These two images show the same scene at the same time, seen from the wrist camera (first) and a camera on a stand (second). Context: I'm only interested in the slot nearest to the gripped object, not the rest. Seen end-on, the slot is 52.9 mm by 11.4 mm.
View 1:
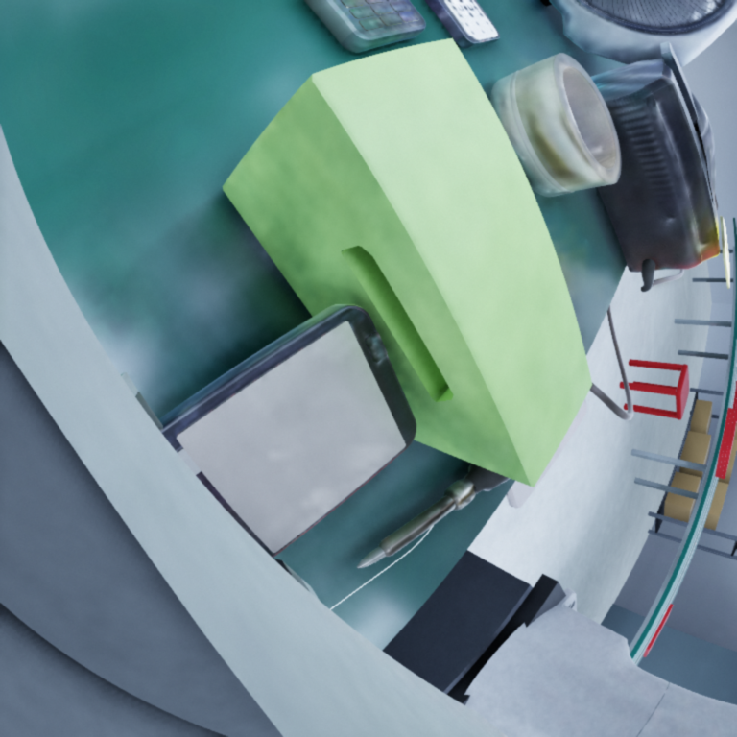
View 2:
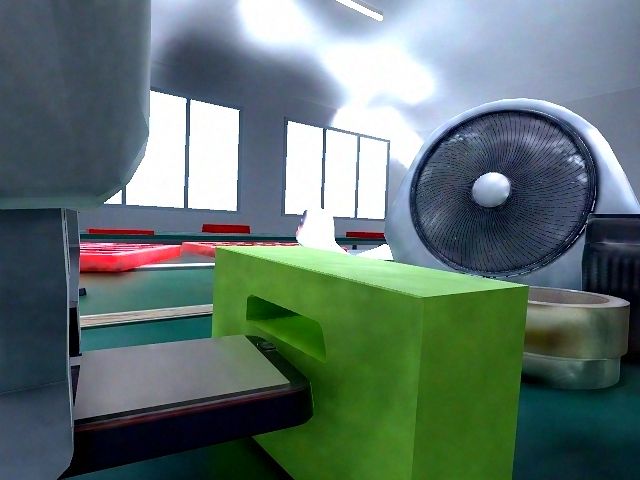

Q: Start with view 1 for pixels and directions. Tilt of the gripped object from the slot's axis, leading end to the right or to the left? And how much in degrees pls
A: Right, 8 degrees

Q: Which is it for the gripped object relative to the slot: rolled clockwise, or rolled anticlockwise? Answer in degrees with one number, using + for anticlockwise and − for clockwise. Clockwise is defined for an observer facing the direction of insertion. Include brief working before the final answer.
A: Across its leading end, its midline runs from x=359, y=304 to x=415, y=431
Matched to the slot, that would run from x=358, y=304 to x=416, y=432
So it's rolled about 1° clockwise
Answer: -1

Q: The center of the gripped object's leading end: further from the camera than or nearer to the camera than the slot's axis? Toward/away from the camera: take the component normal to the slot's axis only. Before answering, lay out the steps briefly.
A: View 1: leading end at x=390, y=373, slot at x=405, y=334
View 2: leading end at x=286, y=369, slot at x=281, y=323
Let g be the gap along the axis, d the offset away from view 1's camera, and s the offset to the right in view 1
s ≈ 4.4 mm
In view 1 it looks 11.2 mm out along the axis: 0.89 g + 0.46 d - 0.01 s = 11.2
In view 2 it looks 14.3 mm across the axis (down is positive): 0.97 d - 0.23 s = 14.3
Solving: g = 4.5 mm, d = 15.8 mm
Answer: Further

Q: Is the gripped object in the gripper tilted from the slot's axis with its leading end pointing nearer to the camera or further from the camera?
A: Further
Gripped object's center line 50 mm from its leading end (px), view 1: x=247, y=480
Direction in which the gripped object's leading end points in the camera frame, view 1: [0.74, -0.54, 0.39]
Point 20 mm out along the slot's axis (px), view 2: x=226, y=330
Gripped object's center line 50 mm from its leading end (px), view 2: x=109, y=396
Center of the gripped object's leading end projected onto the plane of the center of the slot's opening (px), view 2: x=298, y=366
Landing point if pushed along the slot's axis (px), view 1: x=399, y=363
